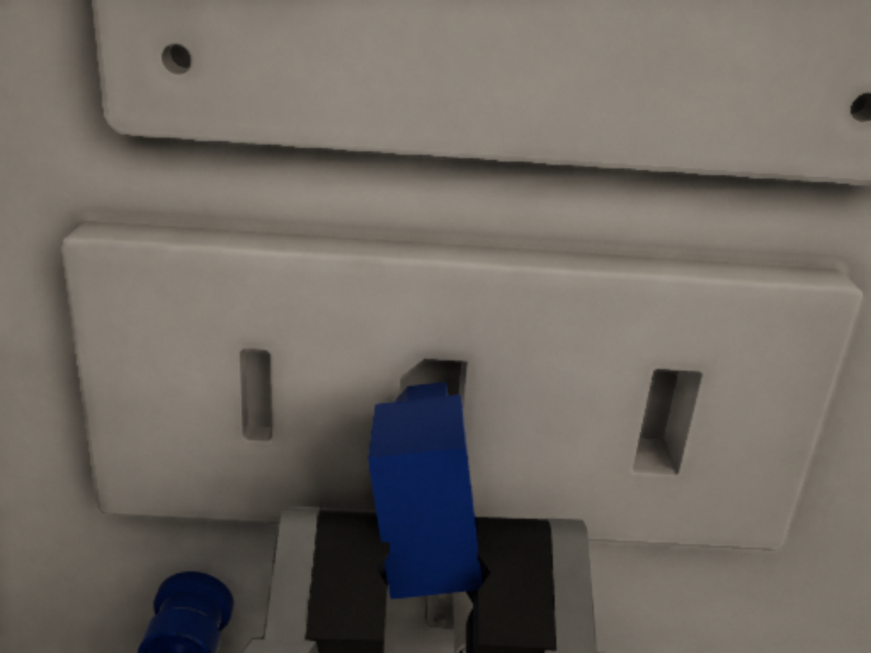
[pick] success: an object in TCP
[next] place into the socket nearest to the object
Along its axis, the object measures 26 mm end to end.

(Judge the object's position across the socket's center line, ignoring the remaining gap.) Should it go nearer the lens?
Yes
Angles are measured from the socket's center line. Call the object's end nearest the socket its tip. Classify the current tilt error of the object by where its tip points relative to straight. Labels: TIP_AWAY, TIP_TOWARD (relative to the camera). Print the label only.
TIP_AWAY
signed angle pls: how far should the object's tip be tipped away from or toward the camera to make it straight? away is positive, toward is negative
-8°
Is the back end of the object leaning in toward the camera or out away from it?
toward
